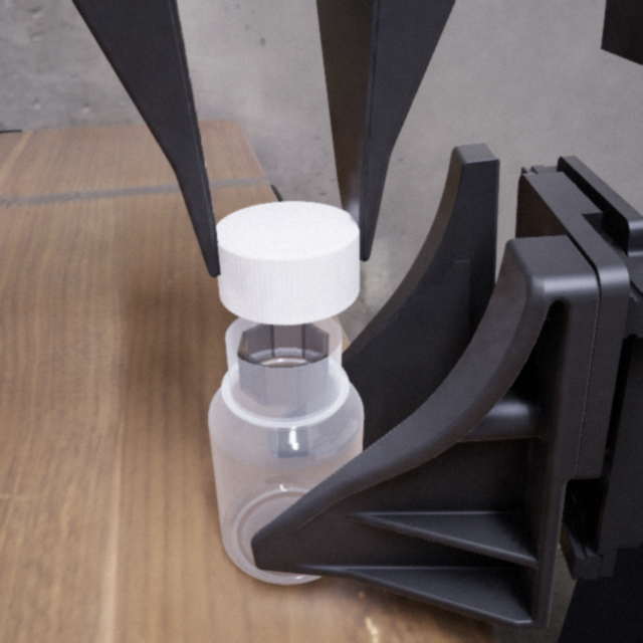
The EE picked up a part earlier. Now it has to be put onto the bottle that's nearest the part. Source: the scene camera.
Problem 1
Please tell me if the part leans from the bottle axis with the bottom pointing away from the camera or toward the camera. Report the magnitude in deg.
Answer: 0°

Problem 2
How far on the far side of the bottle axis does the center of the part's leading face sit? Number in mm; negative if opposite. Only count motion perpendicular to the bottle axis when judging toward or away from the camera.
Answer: +2

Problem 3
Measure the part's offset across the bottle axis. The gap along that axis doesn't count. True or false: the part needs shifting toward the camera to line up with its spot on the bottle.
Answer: True
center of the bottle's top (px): (283, 342)
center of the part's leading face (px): (289, 289)
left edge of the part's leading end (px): (219, 292)
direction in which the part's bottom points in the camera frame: [0.02, 0.86, 0.52]
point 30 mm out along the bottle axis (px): (280, 241)
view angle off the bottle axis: 57°

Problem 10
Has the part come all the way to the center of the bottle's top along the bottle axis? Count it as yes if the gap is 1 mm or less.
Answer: no
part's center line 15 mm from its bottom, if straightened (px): (288, 237)
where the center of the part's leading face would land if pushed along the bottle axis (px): (291, 337)
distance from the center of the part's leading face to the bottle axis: 3 mm
